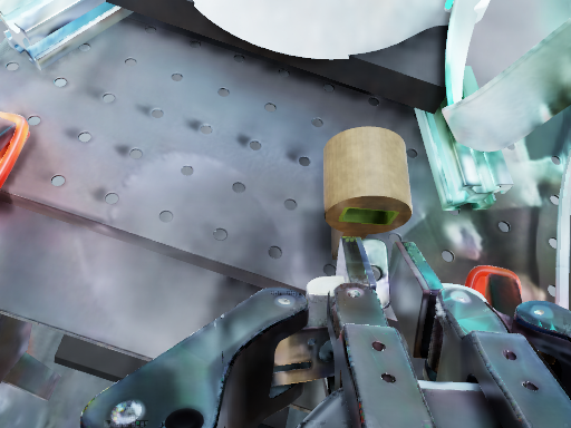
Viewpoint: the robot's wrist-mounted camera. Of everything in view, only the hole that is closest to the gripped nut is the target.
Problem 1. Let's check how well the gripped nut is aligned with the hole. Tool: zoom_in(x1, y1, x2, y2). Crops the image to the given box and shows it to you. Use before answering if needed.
zoom_in(300, 180, 420, 300)
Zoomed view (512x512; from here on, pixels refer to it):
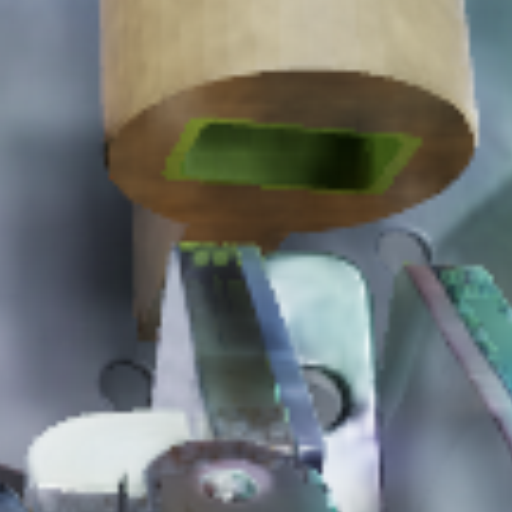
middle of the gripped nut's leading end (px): [295, 258]
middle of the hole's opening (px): [289, 158]
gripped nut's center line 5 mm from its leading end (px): [298, 315]
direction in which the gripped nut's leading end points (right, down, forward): [0.00, -0.93, 0.37]
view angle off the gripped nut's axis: 72°
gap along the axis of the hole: 9 mm
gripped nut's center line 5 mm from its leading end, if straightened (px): [298, 313]
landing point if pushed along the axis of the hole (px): [289, 170]
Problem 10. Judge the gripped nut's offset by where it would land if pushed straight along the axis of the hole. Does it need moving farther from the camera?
No.
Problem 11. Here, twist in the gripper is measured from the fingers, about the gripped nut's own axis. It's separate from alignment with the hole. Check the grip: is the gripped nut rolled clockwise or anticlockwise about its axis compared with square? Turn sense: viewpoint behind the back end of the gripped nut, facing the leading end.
anticlockwise
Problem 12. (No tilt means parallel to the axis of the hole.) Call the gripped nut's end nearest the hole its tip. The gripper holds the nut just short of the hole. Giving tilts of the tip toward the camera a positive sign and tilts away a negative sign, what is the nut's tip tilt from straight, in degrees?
+6°
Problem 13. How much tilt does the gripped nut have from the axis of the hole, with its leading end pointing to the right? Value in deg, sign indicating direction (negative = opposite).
0
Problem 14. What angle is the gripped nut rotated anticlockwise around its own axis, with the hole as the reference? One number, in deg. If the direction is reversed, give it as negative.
14
